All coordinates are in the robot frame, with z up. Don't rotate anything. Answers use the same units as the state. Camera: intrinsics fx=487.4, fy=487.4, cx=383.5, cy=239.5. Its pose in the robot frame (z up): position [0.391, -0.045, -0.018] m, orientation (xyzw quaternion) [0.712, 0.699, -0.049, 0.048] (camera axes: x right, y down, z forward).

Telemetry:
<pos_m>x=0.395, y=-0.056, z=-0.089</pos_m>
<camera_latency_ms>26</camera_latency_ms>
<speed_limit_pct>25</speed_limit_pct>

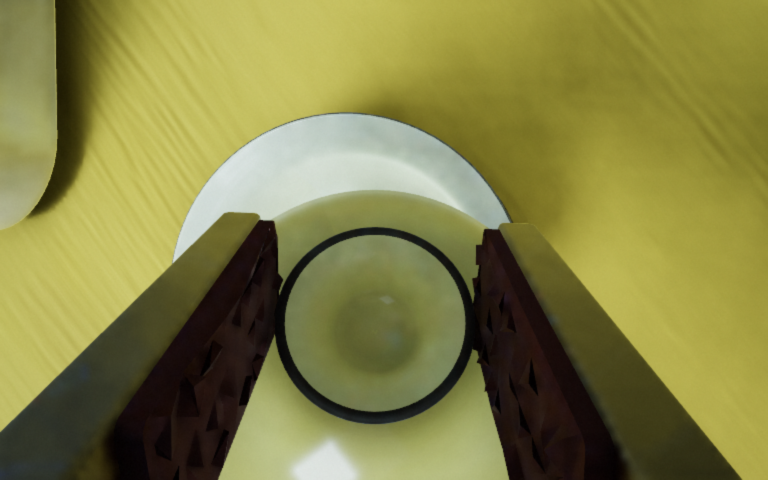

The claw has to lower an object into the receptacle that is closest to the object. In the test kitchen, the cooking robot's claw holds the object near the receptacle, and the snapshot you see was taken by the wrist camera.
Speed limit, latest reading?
25%
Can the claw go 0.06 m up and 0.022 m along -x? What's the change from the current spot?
x=-0.022, y=0.000, z=0.060
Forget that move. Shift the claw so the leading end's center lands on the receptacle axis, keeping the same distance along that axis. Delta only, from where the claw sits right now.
x=-0.010, y=-0.012, z=0.000
